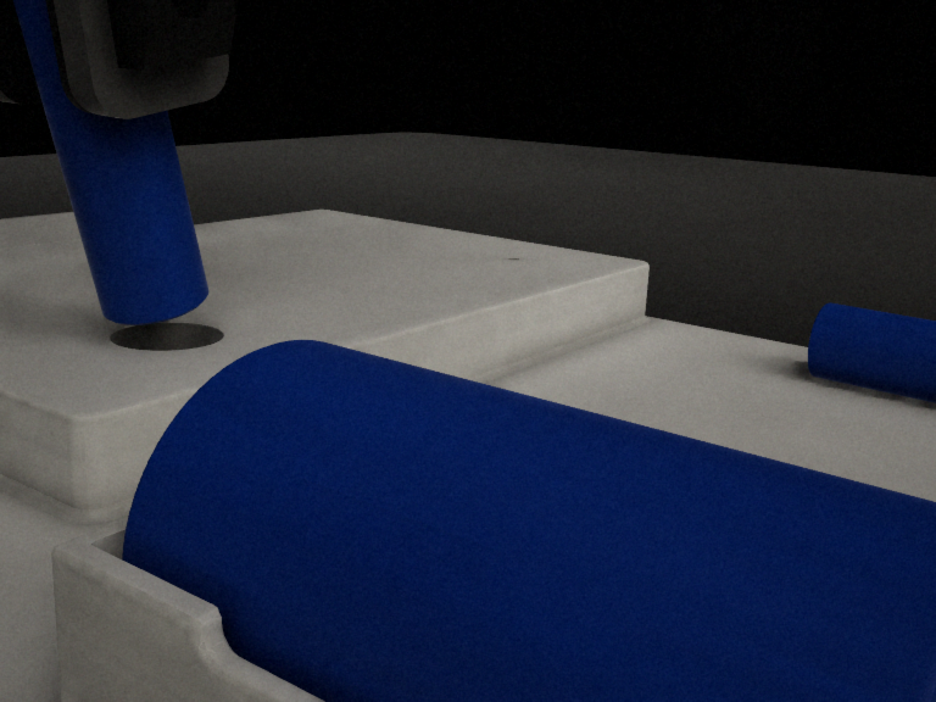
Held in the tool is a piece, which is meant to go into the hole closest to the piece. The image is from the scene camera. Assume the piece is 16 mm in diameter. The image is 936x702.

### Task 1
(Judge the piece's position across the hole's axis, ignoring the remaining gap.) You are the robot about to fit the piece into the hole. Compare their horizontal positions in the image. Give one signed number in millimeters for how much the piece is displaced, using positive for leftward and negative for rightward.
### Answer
+1 mm
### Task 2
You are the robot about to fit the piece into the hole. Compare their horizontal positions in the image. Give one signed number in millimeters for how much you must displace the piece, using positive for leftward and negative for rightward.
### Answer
-1 mm
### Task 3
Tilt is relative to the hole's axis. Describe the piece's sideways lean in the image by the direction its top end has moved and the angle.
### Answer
Left, 11°
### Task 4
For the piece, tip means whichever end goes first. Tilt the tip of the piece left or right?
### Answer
Left
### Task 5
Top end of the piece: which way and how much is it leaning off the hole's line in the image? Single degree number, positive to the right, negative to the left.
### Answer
-11°
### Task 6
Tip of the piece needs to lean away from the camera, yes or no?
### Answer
No
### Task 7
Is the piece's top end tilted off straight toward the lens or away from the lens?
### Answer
Toward the lens, 10 degrees.
